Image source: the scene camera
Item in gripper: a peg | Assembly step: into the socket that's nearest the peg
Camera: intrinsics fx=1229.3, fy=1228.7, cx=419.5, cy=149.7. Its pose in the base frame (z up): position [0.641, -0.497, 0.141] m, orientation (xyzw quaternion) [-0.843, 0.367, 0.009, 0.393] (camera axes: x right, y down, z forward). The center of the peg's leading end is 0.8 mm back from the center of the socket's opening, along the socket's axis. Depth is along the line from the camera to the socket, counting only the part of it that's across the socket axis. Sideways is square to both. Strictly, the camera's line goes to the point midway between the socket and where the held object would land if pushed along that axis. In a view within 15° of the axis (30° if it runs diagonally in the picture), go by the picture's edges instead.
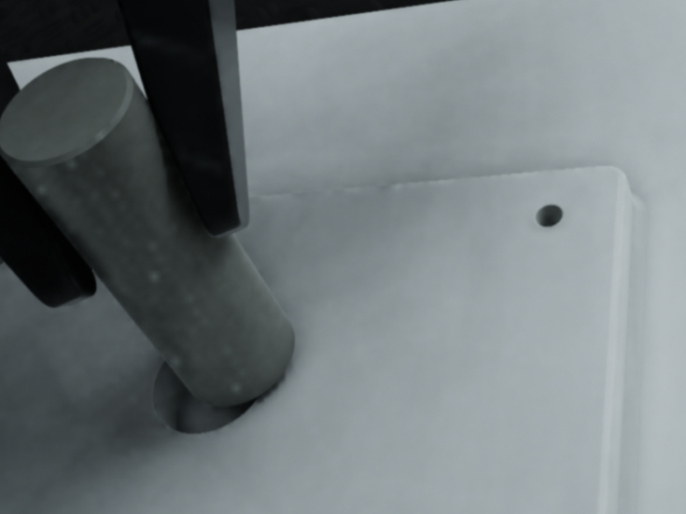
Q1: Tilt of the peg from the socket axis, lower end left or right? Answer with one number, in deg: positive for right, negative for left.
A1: -1
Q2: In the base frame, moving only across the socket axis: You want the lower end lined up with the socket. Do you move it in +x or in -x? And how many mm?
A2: 4.6 mm -x
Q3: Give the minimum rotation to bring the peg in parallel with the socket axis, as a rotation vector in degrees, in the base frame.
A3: [-1, -1, 0]
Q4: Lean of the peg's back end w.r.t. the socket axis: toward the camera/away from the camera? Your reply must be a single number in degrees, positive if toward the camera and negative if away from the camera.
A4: 1
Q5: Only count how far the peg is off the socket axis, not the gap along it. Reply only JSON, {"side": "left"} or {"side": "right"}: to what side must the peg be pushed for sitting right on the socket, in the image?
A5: {"side": "left"}
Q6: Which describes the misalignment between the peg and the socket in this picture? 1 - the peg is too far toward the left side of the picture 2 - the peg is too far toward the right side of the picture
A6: 2
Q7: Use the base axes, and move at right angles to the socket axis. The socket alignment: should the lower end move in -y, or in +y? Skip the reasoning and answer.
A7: +y
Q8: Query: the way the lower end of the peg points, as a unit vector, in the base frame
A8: [-0.01, 0.02, -1.00]
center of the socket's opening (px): (211, 375)
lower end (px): (240, 355)
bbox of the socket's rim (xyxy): [153, 322, 270, 433]
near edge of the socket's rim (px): (240, 414)
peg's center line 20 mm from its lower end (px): (178, 269)
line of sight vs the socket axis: 43°
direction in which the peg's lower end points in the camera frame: [0.28, 0.65, 0.70]
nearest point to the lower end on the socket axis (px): (208, 372)
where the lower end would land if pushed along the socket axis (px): (242, 358)
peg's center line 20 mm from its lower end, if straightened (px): (175, 268)
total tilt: 1°
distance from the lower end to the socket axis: 4.8 mm
